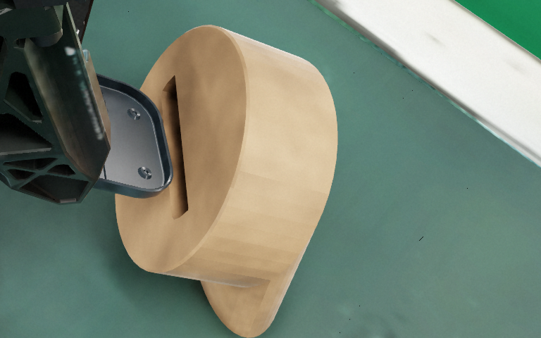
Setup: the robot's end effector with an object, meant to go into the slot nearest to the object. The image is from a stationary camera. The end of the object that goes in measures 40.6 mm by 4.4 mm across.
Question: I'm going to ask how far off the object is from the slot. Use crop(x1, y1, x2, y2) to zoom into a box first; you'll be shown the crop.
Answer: crop(30, 60, 300, 330)
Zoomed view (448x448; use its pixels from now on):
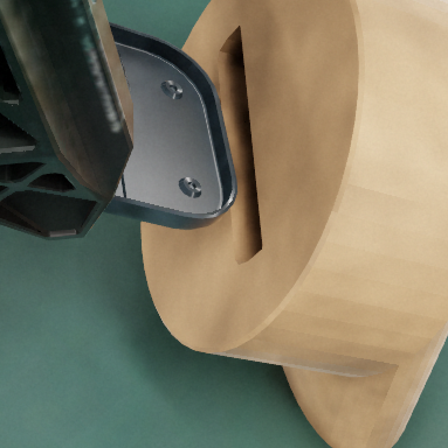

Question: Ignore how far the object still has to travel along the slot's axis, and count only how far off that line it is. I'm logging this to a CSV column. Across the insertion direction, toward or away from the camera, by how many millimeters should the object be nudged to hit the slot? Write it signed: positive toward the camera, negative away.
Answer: 1.3

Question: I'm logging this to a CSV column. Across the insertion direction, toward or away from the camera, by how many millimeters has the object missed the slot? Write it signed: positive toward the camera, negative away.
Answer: -1.3

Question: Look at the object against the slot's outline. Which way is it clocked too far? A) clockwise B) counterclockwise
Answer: B

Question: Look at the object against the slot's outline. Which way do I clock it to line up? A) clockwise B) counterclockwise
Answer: A

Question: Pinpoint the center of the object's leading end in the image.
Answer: x=222, y=145

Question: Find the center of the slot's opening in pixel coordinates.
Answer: x=238, y=143

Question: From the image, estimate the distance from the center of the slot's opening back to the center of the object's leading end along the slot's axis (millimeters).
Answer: 2.1 mm

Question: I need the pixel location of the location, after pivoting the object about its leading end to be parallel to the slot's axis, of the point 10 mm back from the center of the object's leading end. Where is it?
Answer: x=168, y=130
